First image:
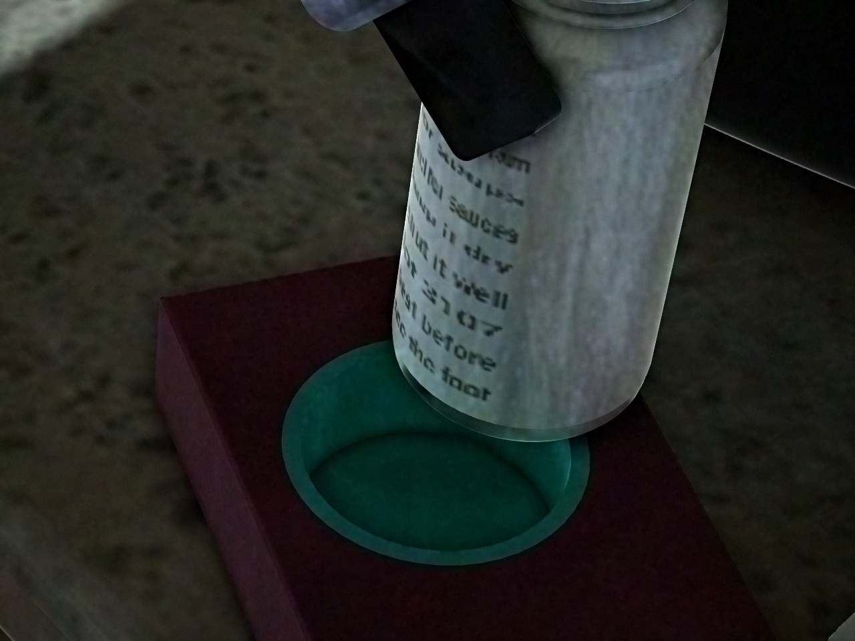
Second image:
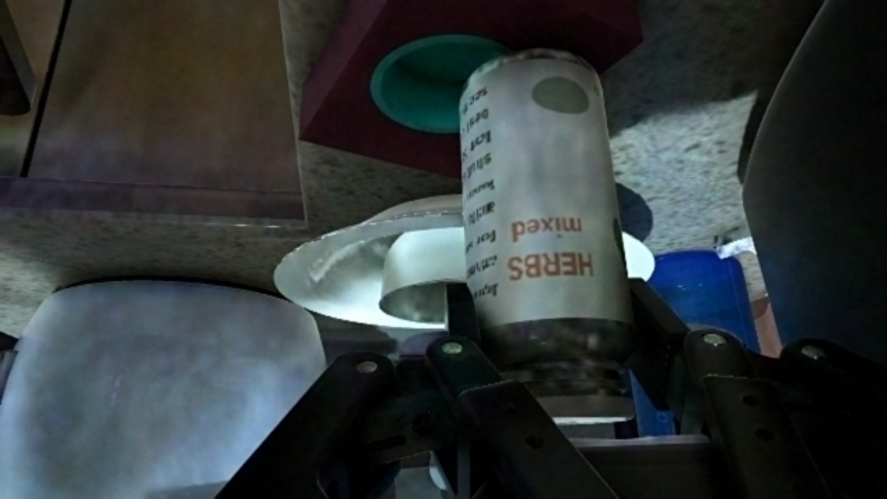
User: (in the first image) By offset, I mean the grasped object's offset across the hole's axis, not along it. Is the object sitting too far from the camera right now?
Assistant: Yes
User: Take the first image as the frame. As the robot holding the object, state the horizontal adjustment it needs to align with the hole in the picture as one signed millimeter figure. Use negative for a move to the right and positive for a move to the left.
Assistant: +11.7 mm
